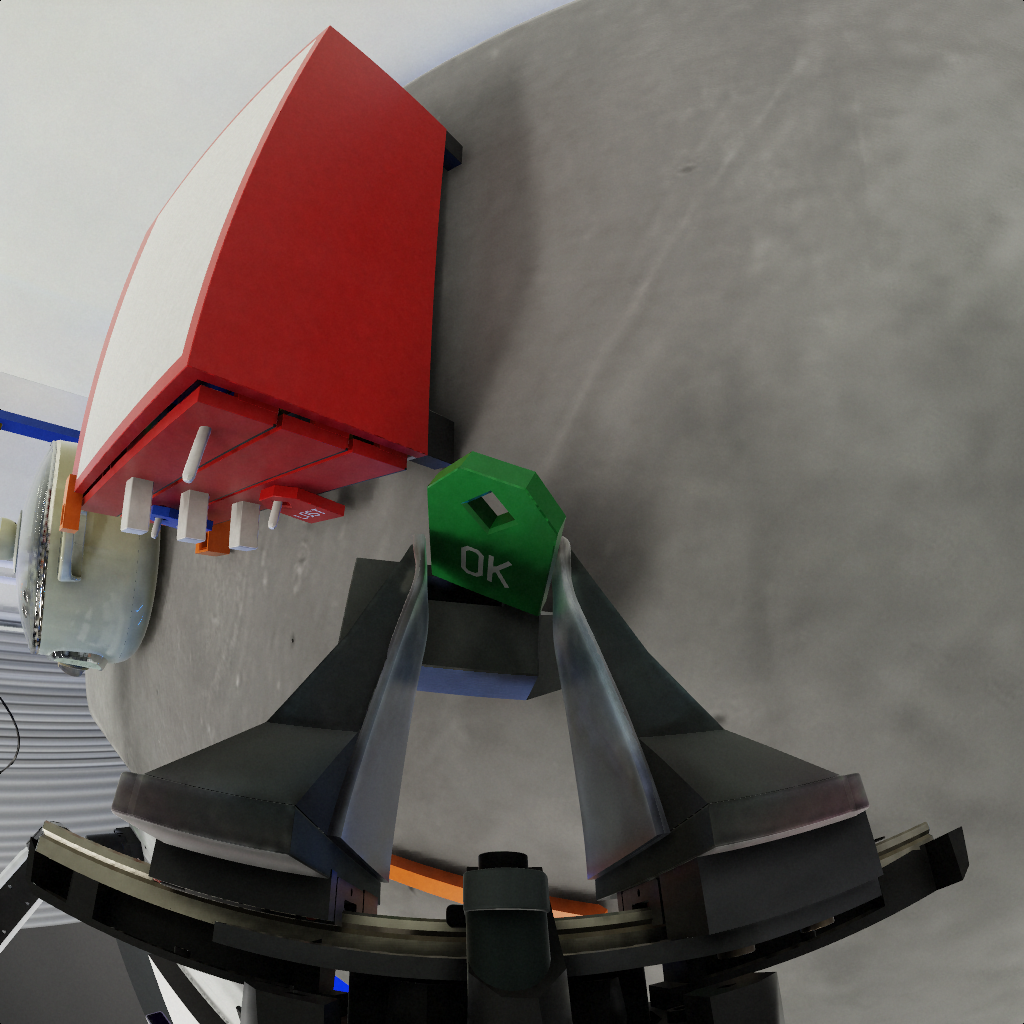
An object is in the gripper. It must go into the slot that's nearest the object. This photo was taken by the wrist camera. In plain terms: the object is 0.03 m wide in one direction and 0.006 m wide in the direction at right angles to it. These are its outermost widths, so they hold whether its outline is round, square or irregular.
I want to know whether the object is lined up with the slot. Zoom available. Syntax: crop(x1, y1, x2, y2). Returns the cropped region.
crop(300, 400, 670, 770)
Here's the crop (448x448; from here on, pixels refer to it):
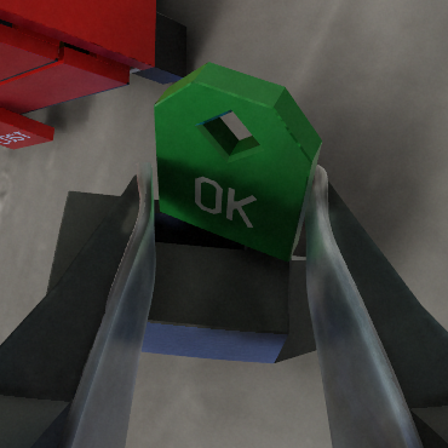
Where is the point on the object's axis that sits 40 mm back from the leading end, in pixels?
(239, 83)
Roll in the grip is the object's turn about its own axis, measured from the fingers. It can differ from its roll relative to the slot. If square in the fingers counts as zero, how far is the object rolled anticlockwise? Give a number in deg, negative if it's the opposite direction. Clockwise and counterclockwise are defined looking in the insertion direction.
-24
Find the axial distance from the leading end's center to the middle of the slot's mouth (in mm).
5.3 mm
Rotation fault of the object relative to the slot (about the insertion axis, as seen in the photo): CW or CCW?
CW
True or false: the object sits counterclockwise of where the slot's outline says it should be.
False.
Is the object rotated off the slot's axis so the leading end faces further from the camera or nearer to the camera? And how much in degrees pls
nearer, 11 degrees
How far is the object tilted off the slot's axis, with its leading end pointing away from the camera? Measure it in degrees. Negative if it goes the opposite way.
-11
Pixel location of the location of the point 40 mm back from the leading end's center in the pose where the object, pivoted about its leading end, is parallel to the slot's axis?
(237, 119)
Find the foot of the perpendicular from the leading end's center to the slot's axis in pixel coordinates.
(177, 219)
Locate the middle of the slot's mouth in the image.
(178, 229)
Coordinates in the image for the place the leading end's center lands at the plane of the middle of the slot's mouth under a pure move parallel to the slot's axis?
(227, 237)
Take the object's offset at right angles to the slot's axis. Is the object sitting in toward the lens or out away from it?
in
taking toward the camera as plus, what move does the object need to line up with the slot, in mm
-1.8 mm
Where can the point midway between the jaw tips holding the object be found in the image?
(229, 192)
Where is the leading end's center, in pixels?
(228, 226)
